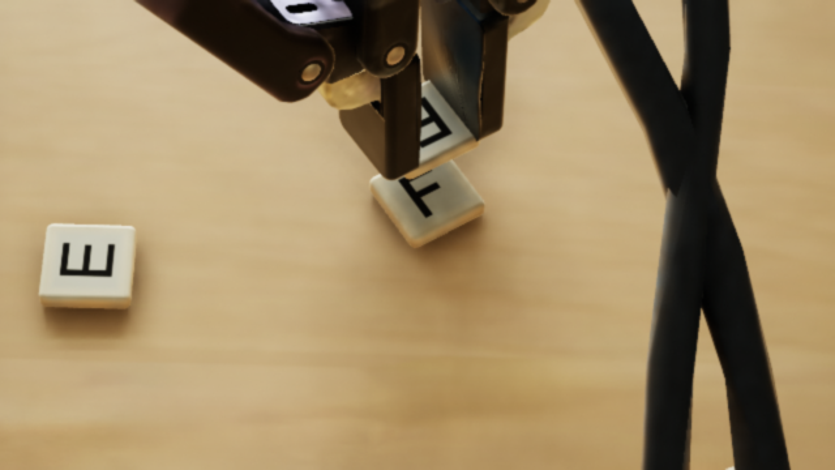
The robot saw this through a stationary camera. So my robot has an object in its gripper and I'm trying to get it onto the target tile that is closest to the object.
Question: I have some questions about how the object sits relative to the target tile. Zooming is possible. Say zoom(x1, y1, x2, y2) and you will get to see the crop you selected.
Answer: zoom(240, 0, 540, 300)
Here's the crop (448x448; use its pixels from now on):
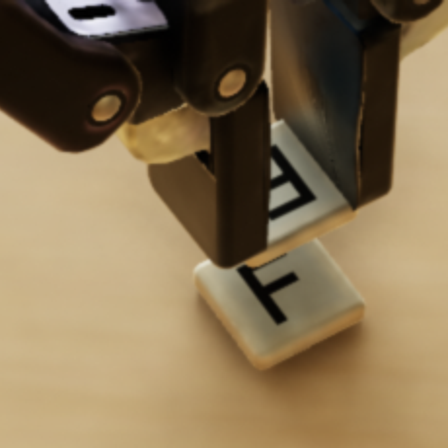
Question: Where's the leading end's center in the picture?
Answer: (271, 199)
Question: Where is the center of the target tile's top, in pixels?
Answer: (280, 284)
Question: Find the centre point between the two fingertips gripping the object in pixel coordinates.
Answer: (272, 189)
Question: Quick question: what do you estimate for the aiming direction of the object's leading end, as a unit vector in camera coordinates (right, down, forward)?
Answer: [-0.04, 0.54, 0.84]
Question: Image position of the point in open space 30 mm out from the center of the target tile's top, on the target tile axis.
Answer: (291, 162)
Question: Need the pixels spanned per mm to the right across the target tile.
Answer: 7.0
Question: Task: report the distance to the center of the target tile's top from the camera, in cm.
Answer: 43.2 cm
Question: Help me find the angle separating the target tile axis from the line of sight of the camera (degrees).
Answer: 33.6
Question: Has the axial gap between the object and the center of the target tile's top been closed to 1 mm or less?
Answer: No
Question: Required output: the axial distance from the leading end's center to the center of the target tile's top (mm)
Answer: 7.0
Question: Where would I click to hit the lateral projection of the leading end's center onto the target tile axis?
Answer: (282, 257)
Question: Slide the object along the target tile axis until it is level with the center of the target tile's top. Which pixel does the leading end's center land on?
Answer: (268, 227)
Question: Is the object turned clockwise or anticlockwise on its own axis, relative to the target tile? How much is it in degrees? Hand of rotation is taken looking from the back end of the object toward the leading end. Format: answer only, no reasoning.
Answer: 0.5° clockwise
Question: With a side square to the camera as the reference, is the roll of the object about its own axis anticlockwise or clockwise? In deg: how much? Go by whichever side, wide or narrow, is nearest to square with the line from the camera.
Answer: 35.6° anticlockwise
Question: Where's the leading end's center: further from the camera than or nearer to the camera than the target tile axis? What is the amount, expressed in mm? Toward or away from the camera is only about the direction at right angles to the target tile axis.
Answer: 9.8 mm further
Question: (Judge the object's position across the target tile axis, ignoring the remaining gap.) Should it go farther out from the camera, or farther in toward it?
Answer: Farther in toward the camera, 9.8 mm.
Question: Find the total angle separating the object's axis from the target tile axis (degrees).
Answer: 0.4
